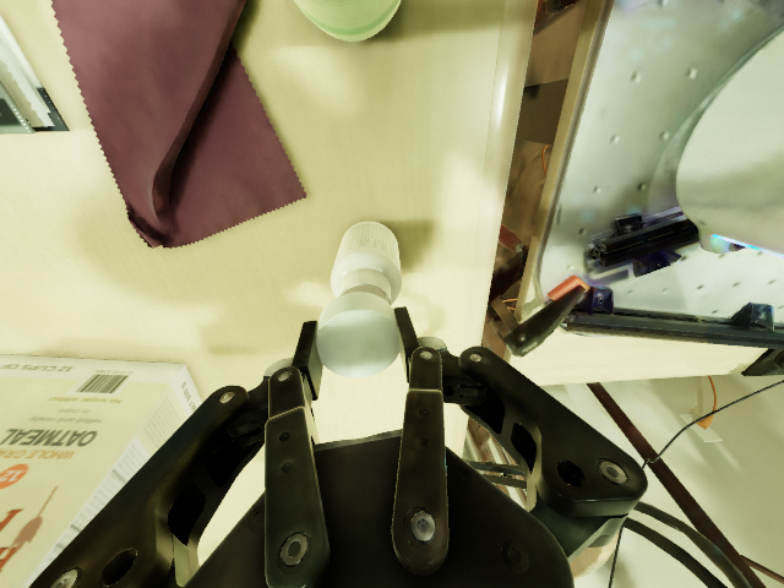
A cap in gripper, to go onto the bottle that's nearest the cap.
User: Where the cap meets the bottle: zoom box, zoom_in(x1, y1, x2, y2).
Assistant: zoom_in(320, 250, 450, 380)
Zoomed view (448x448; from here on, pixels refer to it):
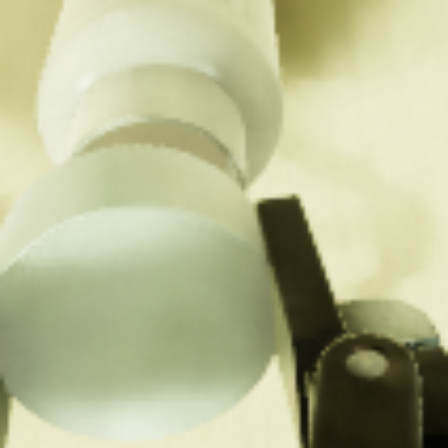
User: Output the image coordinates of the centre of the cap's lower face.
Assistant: (134, 263)
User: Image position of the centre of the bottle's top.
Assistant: (153, 195)
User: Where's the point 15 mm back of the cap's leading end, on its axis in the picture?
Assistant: (137, 320)
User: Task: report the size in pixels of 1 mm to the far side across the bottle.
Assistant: 4.4
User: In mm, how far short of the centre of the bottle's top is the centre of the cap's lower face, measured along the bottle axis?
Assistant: 18.7 mm
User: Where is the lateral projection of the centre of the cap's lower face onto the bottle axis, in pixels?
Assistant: (147, 262)
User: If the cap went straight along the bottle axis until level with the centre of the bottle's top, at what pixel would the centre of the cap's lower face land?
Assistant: (141, 195)
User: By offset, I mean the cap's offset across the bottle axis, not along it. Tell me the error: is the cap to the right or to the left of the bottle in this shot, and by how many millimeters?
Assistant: To the left, 2.1 millimeters
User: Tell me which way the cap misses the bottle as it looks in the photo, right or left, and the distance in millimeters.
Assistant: Left, 2.1 millimeters
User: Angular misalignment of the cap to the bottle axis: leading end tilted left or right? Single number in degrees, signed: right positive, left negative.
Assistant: -5.5
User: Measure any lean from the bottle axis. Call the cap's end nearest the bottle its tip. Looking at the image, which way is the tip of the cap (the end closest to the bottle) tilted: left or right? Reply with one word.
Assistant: left
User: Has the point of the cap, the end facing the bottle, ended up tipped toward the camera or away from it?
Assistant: Away from it
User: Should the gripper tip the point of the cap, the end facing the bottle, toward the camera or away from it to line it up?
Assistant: Toward the camera
